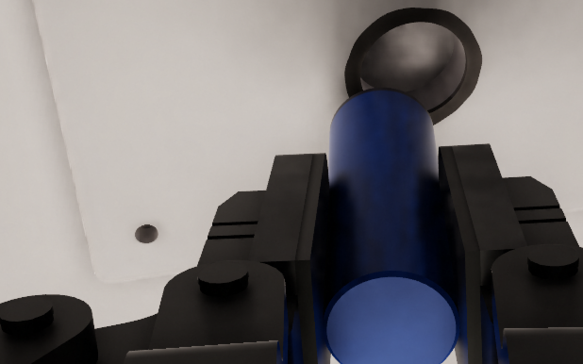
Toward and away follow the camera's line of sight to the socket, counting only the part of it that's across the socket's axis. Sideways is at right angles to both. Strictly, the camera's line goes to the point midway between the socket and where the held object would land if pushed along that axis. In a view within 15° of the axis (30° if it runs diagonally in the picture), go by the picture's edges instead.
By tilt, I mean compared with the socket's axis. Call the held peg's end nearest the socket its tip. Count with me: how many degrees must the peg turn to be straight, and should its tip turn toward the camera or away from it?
8 degrees, toward the camera.
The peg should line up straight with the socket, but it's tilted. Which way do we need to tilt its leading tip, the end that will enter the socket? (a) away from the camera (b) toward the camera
b
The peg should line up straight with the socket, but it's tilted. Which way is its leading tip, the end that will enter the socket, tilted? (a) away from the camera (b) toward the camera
a
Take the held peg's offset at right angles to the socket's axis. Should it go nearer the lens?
Yes
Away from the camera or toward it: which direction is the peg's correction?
Toward the camera.
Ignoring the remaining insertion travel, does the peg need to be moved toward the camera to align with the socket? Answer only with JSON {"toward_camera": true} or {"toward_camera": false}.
{"toward_camera": true}
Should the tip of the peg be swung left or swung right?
It should be swung left.
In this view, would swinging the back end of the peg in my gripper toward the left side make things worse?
Yes
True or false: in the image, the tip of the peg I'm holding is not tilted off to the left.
True
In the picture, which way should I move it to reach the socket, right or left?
right
